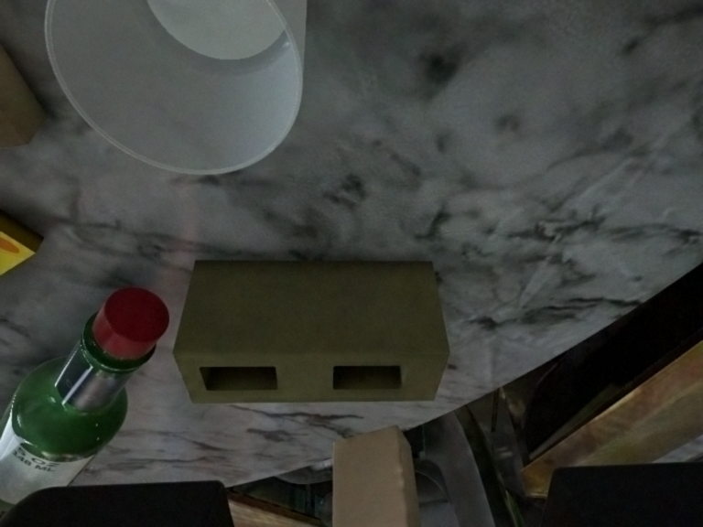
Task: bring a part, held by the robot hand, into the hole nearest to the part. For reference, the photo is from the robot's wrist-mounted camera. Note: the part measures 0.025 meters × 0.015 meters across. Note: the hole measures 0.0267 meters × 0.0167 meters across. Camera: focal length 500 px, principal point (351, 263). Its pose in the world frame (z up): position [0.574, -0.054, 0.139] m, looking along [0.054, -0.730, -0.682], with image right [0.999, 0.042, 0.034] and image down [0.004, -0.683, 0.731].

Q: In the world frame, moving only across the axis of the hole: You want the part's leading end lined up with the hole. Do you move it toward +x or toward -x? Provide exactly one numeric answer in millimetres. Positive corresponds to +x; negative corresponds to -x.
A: -1
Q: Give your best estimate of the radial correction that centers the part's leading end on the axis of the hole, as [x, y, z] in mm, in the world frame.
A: [-0.9, 14.7, 0.0]
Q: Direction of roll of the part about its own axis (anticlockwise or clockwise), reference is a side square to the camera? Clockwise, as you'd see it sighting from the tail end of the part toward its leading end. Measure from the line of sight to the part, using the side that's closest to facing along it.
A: Anticlockwise
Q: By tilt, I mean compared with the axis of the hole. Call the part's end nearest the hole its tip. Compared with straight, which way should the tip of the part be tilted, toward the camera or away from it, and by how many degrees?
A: Toward the camera, 10°
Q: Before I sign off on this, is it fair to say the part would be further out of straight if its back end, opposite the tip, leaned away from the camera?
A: No
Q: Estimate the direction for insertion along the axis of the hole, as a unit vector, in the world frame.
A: [0.00, 0.00, -1.00]
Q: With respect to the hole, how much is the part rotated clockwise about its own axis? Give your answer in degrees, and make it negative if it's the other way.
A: -25
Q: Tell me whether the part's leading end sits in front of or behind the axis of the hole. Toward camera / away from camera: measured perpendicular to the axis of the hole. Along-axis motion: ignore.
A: Behind
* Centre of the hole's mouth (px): (369, 377)
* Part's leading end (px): (372, 443)
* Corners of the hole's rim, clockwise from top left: (333, 366), (408, 365), (402, 388), (332, 389)
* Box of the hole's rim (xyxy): [332, 365, 408, 389]
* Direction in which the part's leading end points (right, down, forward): [-0.02, -0.61, 0.80]
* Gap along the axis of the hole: 18 mm
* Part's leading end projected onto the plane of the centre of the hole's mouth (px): (369, 397)
